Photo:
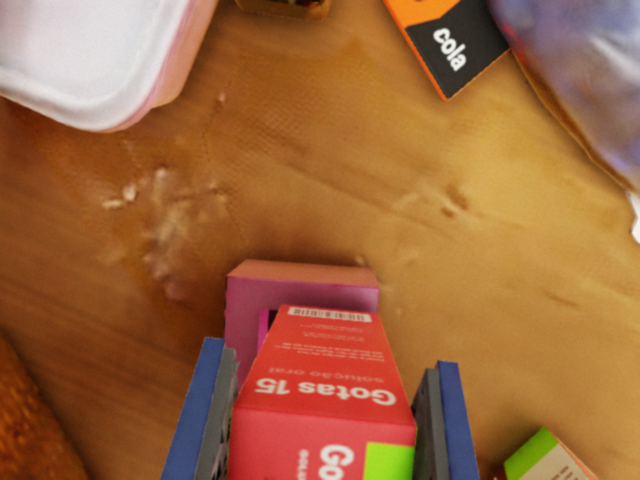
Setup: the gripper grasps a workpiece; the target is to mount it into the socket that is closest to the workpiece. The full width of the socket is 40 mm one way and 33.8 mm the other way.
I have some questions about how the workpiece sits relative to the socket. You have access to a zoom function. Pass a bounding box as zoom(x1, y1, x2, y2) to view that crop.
zoom(180, 130, 530, 480)
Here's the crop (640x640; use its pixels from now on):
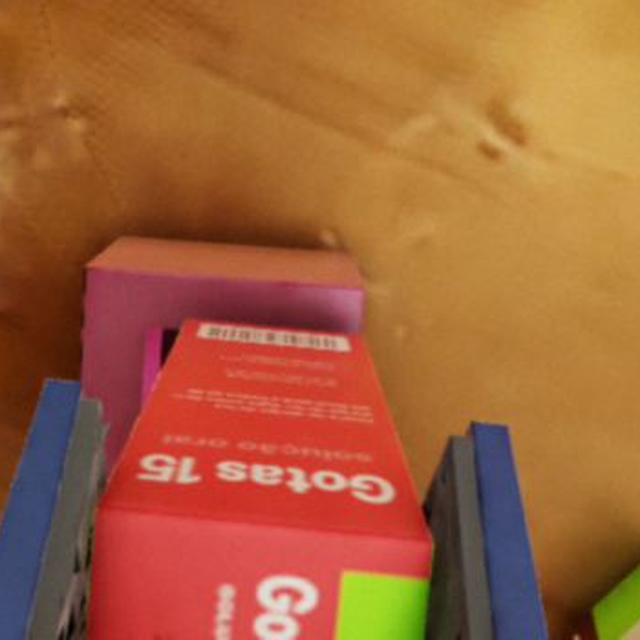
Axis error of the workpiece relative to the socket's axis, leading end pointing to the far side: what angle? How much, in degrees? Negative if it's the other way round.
1
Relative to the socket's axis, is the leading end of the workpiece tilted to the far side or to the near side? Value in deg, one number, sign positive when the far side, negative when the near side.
1
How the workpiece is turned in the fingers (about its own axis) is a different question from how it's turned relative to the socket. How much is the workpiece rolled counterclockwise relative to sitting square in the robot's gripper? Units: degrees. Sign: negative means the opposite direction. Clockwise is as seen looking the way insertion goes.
1
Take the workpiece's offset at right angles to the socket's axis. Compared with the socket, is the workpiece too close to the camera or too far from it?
Too close
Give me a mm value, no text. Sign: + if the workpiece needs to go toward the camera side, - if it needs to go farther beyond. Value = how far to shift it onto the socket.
-4.5
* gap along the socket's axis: 7.4 mm
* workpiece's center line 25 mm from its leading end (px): [261, 479]
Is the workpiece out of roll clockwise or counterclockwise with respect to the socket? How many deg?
1 deg clockwise
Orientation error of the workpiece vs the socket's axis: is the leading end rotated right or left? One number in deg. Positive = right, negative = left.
0
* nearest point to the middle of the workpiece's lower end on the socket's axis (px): [223, 447]
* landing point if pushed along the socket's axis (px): [265, 416]
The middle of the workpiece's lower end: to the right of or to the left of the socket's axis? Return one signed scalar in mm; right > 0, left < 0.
7.1
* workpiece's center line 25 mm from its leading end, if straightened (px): [260, 481]
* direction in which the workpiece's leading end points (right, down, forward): [0.03, -0.09, 1.00]
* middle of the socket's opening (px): [226, 434]
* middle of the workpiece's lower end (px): [264, 429]
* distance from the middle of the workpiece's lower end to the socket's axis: 8.4 mm
